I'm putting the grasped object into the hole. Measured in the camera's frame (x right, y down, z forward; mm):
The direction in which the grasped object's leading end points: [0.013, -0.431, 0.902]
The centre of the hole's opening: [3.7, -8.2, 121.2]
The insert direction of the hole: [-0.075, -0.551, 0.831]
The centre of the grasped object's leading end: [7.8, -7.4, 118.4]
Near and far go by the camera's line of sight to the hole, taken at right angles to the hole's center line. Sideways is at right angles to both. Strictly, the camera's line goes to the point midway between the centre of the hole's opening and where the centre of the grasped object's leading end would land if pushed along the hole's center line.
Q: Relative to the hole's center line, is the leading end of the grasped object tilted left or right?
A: Right
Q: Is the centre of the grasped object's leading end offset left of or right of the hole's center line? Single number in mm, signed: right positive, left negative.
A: 4
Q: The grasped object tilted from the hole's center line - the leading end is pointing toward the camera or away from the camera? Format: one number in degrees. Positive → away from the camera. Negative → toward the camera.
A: 9
